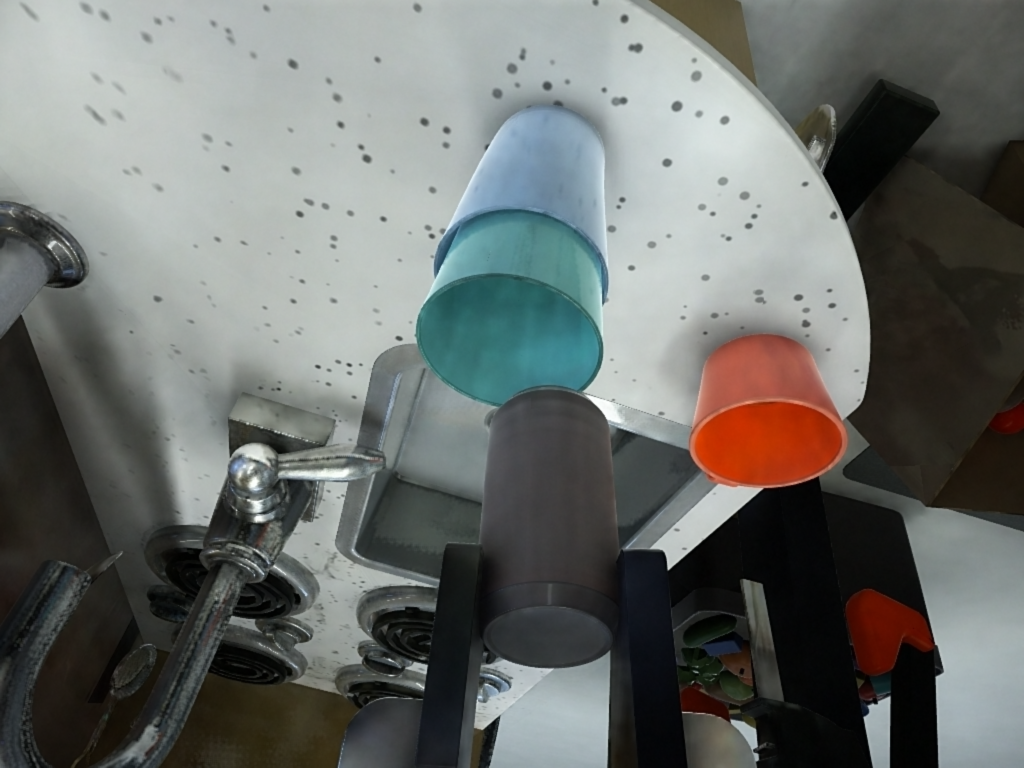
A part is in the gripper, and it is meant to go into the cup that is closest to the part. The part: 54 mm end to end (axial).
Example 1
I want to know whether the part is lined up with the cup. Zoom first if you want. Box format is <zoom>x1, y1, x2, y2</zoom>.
<zoom>320, 170, 870, 720</zoom>
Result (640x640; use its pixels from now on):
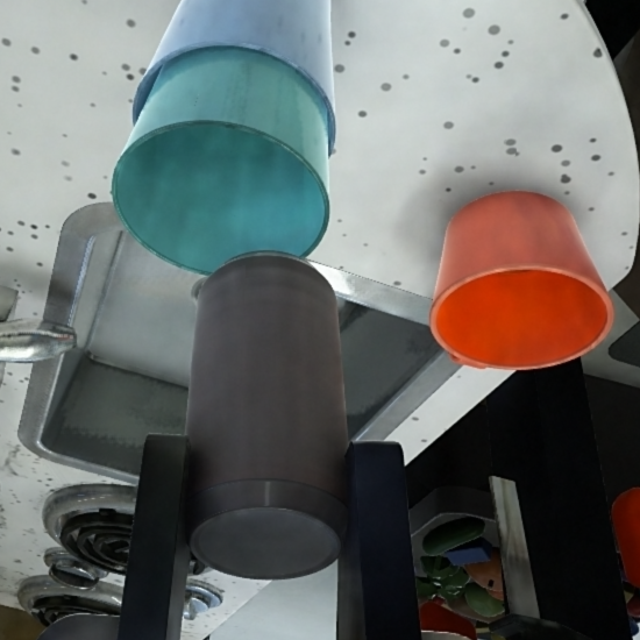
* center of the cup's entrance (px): (219, 206)
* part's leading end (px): (266, 292)
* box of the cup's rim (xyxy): [117, 127, 323, 273]
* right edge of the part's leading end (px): (327, 299)
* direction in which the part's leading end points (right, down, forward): [0.04, -0.69, 0.73]
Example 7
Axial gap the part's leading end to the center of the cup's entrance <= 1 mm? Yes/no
no
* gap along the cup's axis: 20.0 mm
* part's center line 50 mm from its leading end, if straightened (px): (231, 533)
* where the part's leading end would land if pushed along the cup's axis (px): (277, 221)
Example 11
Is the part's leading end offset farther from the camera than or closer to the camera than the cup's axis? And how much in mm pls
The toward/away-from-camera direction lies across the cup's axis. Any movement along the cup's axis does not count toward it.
farther, 1.2 mm
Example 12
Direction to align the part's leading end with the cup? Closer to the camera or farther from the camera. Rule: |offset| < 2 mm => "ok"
ok
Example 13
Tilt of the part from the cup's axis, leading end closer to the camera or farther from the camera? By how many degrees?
farther, 6.3°
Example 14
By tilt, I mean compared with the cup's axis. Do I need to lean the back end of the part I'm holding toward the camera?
No.
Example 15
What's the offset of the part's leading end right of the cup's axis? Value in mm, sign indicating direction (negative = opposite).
+13.0
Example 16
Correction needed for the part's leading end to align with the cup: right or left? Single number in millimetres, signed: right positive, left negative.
-13.0
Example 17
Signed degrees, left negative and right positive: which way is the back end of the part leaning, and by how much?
+5.5°
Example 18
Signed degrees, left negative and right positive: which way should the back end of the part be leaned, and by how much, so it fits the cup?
-5.5°
